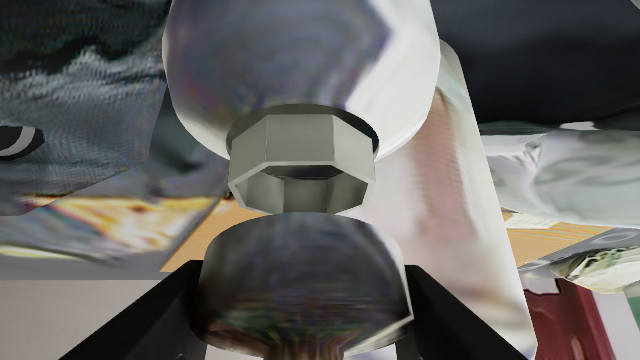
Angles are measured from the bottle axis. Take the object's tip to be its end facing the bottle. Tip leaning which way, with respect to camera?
Away from the camera.
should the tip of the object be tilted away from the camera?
no
